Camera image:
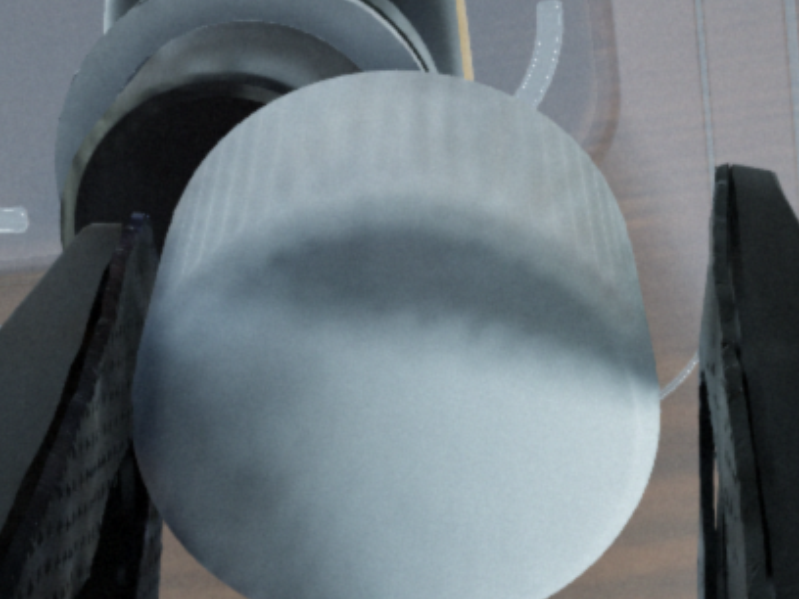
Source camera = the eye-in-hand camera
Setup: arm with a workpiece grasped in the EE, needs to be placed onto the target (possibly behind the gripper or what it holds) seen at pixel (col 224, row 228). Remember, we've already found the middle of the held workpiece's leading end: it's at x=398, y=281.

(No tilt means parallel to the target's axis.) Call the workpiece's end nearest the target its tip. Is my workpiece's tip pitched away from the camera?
No.
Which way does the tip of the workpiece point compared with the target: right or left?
Left
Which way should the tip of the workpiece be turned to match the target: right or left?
Right
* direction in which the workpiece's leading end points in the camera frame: [0.00, -0.38, 0.93]
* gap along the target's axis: 4 mm
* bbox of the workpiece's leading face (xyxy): [164, 70, 632, 471]
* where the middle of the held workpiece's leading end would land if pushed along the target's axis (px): x=400, y=261
